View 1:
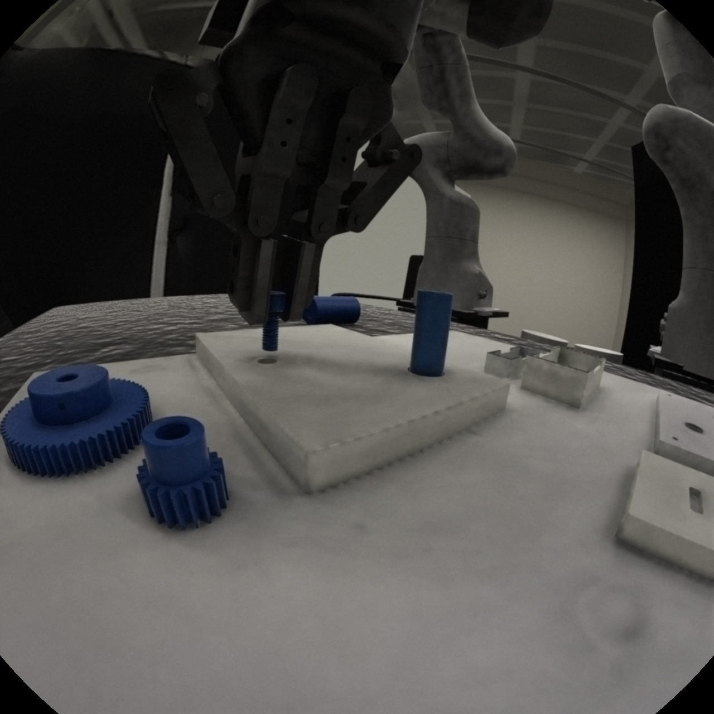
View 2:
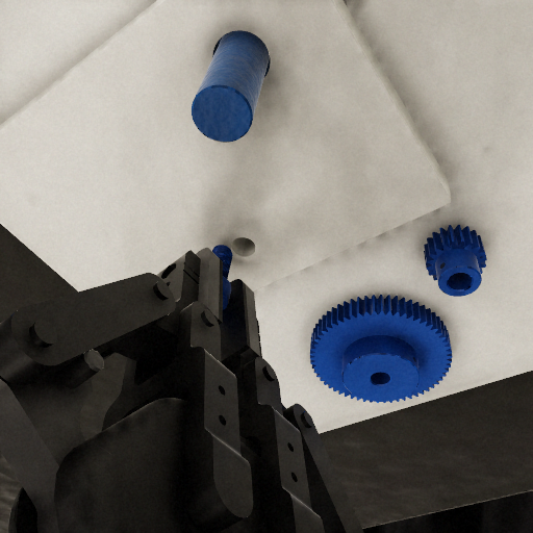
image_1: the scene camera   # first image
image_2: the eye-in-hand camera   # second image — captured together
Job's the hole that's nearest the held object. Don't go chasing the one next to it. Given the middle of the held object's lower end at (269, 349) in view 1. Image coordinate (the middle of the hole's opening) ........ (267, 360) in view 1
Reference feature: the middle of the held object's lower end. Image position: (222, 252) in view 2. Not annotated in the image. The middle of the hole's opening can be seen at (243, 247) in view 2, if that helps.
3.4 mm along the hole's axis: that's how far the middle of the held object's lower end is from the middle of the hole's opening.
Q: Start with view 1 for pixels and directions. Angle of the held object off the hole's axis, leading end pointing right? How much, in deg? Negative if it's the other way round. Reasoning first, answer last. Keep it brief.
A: Leading end at (269, 349)
20 mm back along its center line: (271, 306)
If it were straight, that would be at (270, 306)
The difference has a component of 1.1 px right
At about 2.18 px/mm, that's 1.1 / 2.18 = 0.5 mm
Its back end leans asin(0.5 / 20) = 1° that way, so its leading end points left
=> -1
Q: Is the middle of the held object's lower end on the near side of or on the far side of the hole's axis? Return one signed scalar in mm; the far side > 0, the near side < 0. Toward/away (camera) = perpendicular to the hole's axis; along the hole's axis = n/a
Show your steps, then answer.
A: View 1: leading end at (269, 349), hole at (267, 360)
View 2: leading end at (222, 252), hole at (243, 247)
Let g be the gap along the axis, d the offset away from view 1's camera, and s the offset to the right in view 1
s ≈ 1.3 mm
In view 1 it looks 5.3 mm out along the axis: 0.96 g + 0.28 d = 5.3
In view 2 it looks -7.2 mm across the axis (right is positive): -0.91 d - 0.41 s = -7.2
Solving: g = 3.4 mm, d = 7.3 mm
=> 7.3
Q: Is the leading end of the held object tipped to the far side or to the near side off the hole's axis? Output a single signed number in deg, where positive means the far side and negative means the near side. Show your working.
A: If it were straight, the held object would be seen about 76° from end-on
It's seen about 75° from end-on
Its back end leans 76 - 75 = 1° to the near side, so its leading end points to the far side
=> 1
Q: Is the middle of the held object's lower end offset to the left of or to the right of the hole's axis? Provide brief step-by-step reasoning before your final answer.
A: Leading end at (269, 349), hole at (267, 360)
Gap along the axis ≈ 3.4 mm
Pushed straight in, it lands at (269, 356)
Its miss has a component of 2.7 px right
Scale that way ≈ 2.16 px/mm
Offset = 2.7 / 2.16 = 1.2 mm
=> Right
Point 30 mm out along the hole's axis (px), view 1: (268, 293)
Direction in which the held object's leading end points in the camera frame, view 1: [-0.10, 0.96, 0.27]
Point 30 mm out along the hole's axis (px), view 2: (231, 303)
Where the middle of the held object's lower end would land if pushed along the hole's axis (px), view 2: (224, 247)
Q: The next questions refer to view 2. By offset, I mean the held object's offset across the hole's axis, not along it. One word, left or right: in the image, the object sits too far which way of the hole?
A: left
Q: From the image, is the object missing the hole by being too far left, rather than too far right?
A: Yes
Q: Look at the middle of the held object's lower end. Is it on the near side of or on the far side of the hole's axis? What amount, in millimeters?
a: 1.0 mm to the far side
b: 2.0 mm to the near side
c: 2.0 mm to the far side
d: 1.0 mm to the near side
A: c
